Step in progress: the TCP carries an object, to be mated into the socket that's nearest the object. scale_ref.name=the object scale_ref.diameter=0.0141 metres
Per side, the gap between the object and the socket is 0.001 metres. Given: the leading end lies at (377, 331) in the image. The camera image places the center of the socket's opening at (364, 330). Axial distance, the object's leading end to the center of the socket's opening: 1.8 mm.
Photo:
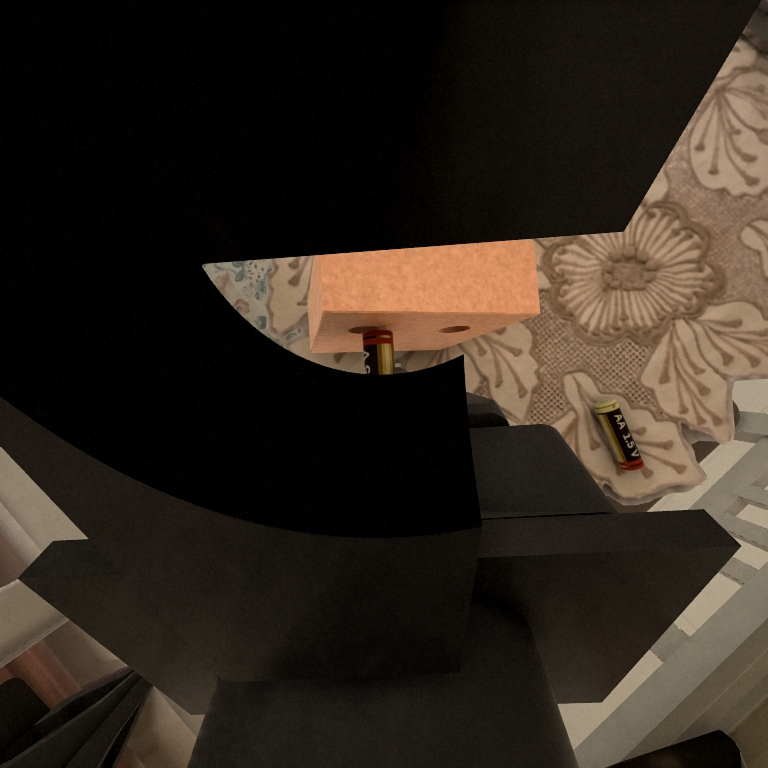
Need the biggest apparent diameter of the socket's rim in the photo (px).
34
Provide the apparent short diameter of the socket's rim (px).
7
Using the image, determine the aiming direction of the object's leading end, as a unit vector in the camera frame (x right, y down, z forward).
[-0.07, -1.00, 0.02]
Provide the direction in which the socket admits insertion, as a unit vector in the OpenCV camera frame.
[-0.07, -1.00, 0.04]
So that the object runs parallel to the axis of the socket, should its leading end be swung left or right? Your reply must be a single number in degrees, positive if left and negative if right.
0
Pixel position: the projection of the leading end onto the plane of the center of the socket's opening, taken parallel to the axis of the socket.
(377, 328)
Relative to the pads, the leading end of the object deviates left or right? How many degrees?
0°
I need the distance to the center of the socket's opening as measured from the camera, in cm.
14.9 cm
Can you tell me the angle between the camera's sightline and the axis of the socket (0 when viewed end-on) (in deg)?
78
